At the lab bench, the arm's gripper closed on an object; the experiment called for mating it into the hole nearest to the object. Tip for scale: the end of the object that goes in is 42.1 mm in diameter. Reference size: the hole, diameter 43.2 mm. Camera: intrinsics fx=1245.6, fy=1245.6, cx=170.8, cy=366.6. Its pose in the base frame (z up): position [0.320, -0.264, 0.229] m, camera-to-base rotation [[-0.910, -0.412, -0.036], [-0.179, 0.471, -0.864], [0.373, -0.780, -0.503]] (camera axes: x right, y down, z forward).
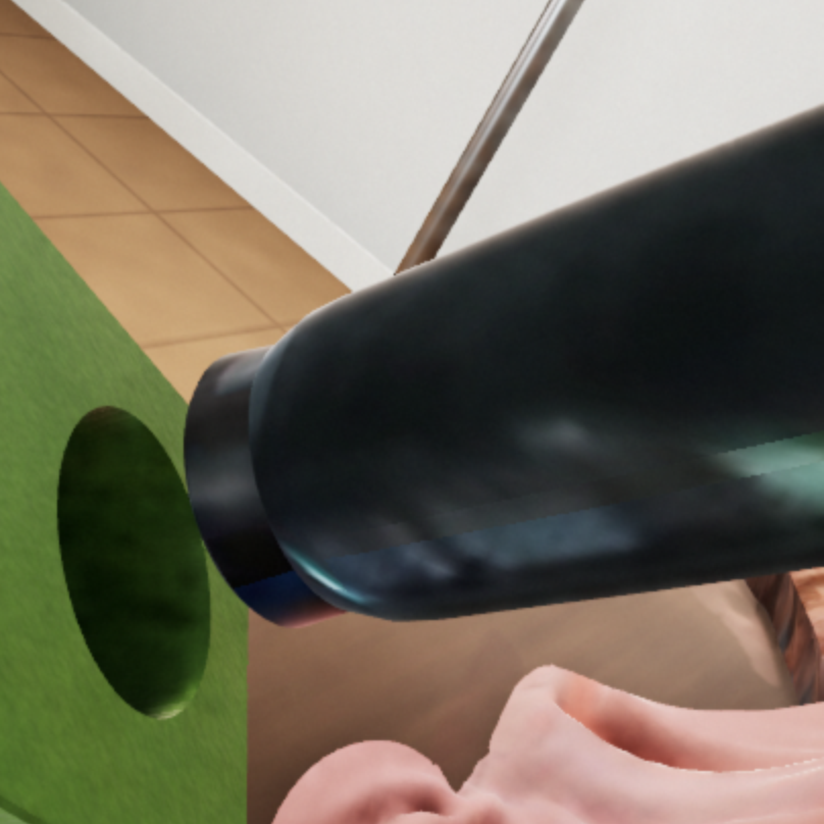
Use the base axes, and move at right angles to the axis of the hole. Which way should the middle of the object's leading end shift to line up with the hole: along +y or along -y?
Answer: +y

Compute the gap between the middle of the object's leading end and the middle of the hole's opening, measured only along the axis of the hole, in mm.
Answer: 19.7

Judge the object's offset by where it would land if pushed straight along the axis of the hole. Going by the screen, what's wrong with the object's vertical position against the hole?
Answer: It's high

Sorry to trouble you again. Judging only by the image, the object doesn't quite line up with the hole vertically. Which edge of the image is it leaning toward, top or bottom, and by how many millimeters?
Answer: Top, 5.3 mm

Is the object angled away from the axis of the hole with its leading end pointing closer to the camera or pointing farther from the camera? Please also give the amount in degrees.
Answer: 11.4° farther

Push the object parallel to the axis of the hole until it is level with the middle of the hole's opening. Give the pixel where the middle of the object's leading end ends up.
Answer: (136, 519)

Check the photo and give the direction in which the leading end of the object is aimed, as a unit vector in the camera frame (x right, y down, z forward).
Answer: [-0.78, 0.28, 0.56]

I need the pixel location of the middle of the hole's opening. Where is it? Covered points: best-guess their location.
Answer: (141, 557)

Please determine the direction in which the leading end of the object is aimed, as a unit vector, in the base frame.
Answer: [0.58, -0.21, -0.79]

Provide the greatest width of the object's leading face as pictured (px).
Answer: 282

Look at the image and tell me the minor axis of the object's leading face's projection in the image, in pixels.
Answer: 147

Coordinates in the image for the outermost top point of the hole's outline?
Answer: (107, 405)

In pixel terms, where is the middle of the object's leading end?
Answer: (265, 488)

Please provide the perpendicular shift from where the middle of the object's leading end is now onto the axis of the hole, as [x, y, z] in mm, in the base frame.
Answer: [-2.7, 3.7, -2.8]

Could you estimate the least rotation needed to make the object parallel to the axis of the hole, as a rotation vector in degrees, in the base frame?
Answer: [6, -7, 7]
